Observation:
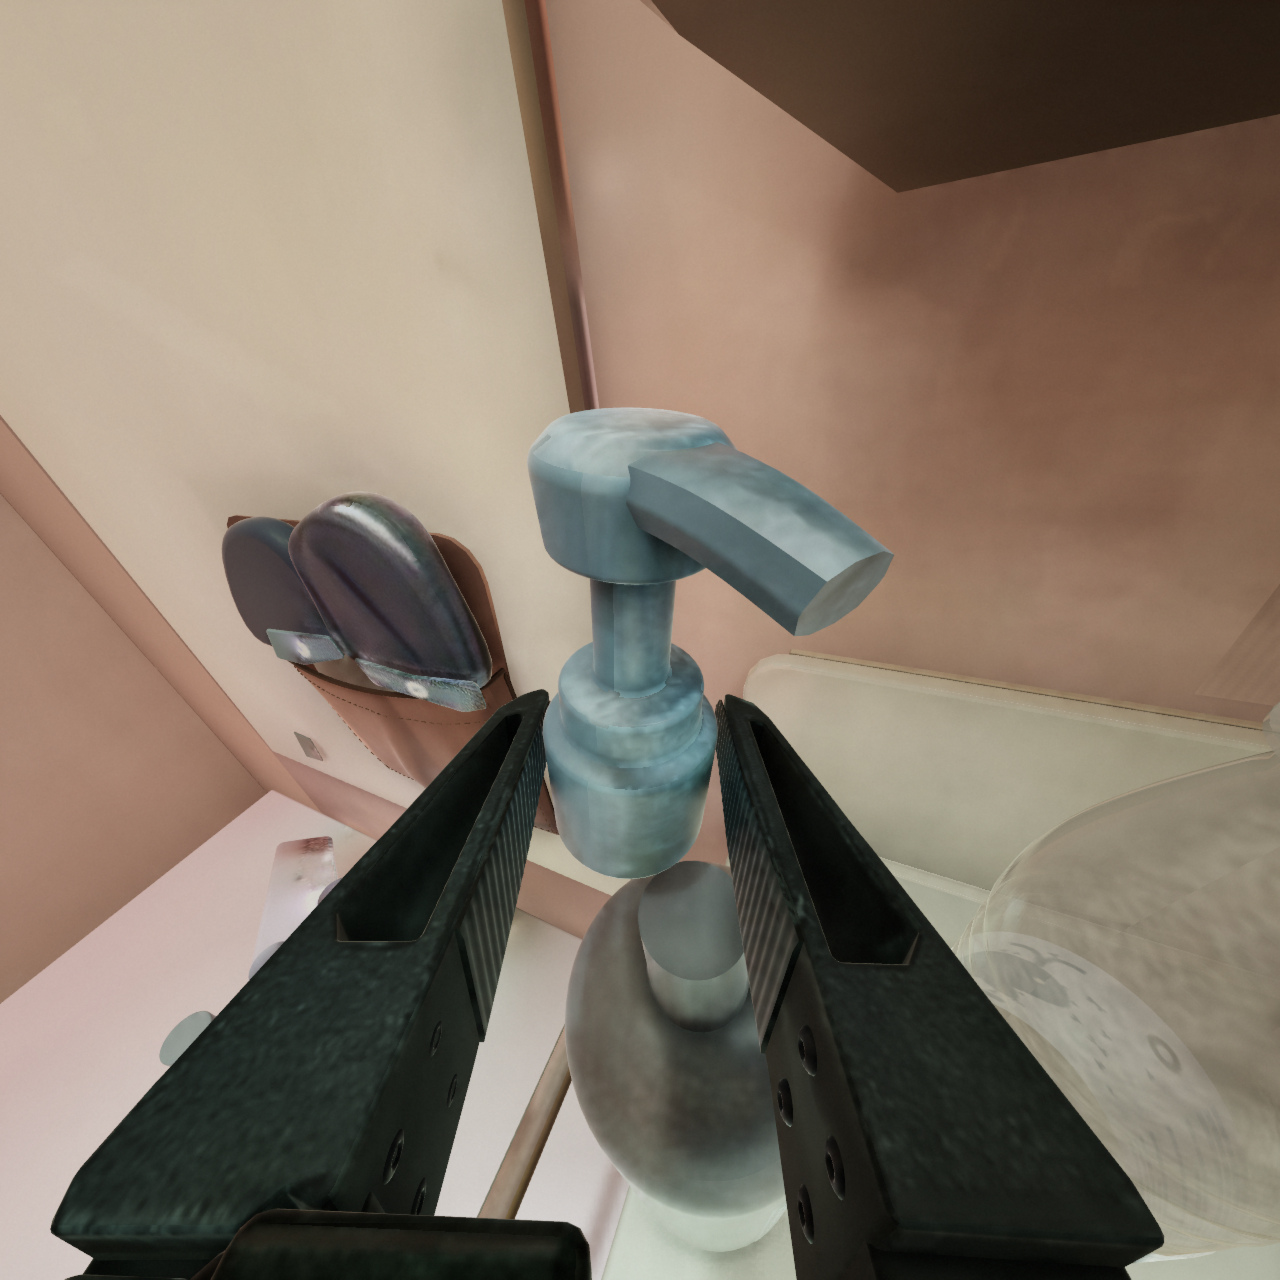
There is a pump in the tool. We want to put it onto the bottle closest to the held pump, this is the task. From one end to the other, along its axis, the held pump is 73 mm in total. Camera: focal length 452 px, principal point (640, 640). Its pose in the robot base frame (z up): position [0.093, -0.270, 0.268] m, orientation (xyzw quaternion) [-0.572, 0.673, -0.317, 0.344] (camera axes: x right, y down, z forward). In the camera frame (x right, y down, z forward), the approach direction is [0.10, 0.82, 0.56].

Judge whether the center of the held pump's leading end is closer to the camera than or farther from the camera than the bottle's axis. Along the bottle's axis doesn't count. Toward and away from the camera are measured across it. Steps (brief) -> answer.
Lower end at (629, 806), bottle at (693, 914)
Gap along the axis ≈ 23.5 mm
Pushed straight on, it lands at (640, 869)
Its miss has a component of 52.4 px farther from the camera
Scale that way ≈ 4.6 px/mm
Offset = 52.4 / 4.6 = 11.4 mm
Final answer: farther
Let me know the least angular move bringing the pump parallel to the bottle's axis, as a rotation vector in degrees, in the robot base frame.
[-7, 3, 0]
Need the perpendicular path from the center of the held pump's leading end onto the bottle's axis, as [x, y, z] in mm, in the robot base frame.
[-11.6, -10.0, 0.0]
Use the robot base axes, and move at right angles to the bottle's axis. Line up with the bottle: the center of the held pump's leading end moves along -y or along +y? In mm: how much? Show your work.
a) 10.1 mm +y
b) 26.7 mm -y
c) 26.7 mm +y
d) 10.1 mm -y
Move right ≈ 10.3 mm, along [-0.02, -1.00, 0.00]
Move farther from the camera ≈ -11.4 mm, along [1.00, -0.02, 0.00]
y: 10.3 × -1.0 + -11.4 × -0.02 = -10.1 mm
Final answer: d
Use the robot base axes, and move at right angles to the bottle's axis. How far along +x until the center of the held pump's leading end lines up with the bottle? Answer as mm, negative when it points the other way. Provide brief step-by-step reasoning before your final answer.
Move right ≈ 10.3 mm, along [-0.02, -1.00, 0.00]
Move farther from the camera ≈ -11.4 mm, along [1.00, -0.02, 0.00]
x: 10.3 × -0.02 + -11.4 × 1.0 = -11.6 mm
Final answer: -11.6
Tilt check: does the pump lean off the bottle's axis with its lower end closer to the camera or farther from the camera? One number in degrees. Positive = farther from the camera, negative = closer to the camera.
3
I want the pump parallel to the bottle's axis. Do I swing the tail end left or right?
left
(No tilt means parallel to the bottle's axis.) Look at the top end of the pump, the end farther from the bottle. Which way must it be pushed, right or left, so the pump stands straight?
Left
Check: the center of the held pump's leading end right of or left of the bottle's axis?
left
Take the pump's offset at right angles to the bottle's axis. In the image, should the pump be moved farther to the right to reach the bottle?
Yes
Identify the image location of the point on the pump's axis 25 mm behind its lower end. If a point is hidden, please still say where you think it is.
(630, 721)
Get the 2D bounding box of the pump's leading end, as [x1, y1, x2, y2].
[555, 749, 702, 880]
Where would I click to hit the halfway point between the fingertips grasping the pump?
(636, 719)
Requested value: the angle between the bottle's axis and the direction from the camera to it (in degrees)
24
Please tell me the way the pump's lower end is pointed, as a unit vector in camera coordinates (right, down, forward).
[-0.02, 0.80, 0.59]
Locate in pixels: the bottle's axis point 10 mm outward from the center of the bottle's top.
(691, 890)
